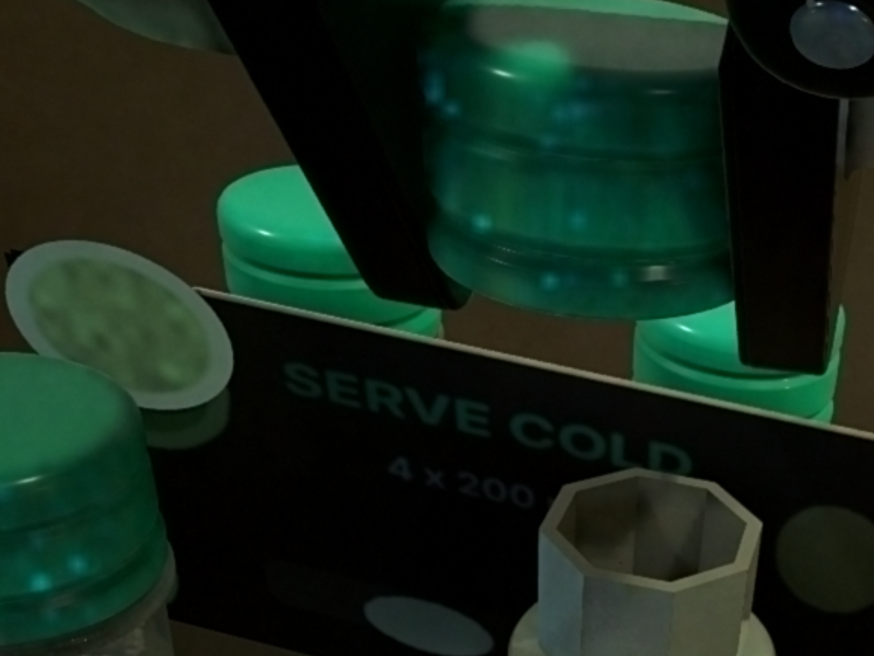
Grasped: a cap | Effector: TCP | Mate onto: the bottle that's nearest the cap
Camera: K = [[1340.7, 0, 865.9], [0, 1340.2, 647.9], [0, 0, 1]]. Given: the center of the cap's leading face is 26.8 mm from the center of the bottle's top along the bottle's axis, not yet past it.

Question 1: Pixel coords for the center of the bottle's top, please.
[653, 526]

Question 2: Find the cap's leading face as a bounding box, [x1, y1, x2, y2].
[426, 196, 761, 326]

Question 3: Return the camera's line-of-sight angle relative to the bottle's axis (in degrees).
57

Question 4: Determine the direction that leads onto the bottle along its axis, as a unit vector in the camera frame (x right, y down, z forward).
[-0.15, 0.78, 0.60]

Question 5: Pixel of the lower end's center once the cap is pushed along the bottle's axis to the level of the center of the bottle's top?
[590, 538]

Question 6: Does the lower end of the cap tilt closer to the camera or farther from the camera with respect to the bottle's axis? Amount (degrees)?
1 degree closer

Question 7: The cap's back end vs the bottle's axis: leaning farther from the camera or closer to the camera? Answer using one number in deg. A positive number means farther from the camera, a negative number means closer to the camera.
1

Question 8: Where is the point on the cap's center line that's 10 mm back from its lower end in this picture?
[603, 127]

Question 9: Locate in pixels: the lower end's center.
[599, 256]

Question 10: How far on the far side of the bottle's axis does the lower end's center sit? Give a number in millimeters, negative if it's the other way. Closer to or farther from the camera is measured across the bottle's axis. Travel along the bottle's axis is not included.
-3

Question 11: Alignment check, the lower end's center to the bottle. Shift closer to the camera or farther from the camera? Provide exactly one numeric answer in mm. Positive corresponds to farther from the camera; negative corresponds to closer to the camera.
3

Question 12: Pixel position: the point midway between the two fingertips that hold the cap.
[625, 245]
